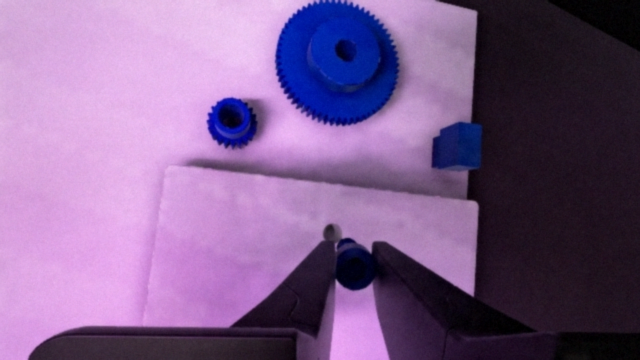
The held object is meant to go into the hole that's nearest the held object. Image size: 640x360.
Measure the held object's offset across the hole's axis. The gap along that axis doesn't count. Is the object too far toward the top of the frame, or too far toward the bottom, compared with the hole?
Too far toward the bottom

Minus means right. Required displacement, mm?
-2 mm

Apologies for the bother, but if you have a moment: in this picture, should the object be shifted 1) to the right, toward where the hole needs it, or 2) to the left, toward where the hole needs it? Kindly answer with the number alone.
1

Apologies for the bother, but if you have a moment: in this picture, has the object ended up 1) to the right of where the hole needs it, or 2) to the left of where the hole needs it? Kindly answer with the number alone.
2

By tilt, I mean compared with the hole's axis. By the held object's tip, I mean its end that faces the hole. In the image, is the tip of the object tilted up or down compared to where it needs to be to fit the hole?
up

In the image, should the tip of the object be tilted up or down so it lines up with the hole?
down

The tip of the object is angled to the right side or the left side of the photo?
It is angled to the right side.

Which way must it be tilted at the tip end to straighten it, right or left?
left

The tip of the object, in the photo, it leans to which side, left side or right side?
right
